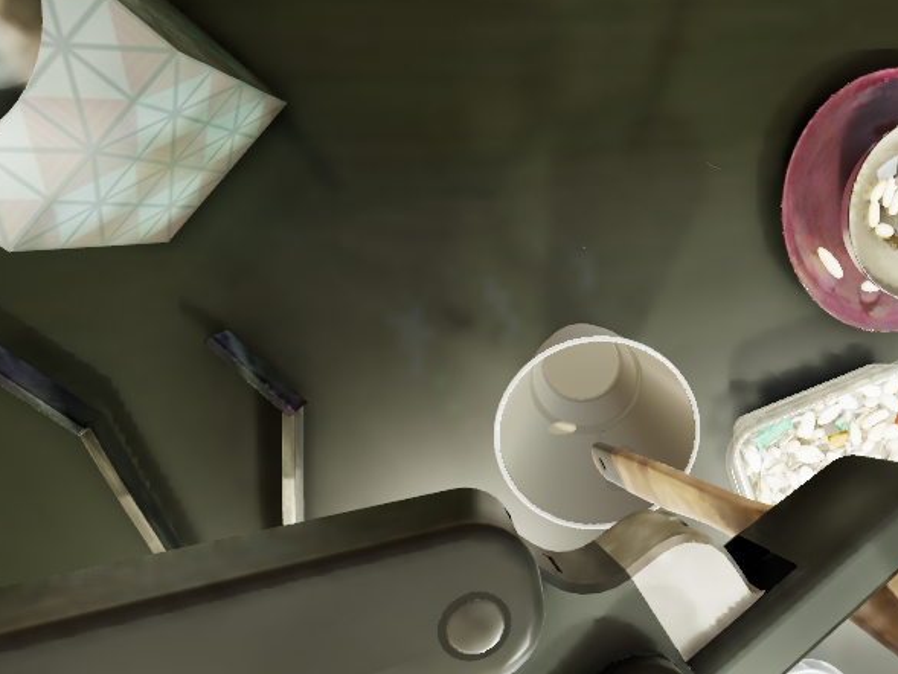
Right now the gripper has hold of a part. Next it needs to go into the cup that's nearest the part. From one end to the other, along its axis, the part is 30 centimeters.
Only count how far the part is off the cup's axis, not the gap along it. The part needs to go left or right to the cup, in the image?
Right
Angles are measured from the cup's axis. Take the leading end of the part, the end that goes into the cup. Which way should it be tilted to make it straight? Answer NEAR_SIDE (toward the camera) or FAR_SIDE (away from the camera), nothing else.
NEAR_SIDE
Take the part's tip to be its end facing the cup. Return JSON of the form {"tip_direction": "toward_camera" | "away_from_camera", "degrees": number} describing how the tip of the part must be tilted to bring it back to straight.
{"tip_direction": "toward_camera", "degrees": 12}
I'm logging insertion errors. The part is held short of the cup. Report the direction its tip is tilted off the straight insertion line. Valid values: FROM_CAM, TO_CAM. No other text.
FROM_CAM
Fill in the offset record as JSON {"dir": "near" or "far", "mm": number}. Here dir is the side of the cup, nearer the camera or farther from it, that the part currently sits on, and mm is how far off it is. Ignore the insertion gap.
{"dir": "far", "mm": 4}
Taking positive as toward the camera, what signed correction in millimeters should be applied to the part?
+4 mm
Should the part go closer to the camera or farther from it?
Closer
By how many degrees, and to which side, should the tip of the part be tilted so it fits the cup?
11° to the right
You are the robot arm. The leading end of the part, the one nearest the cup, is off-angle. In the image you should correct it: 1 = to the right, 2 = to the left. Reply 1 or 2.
1
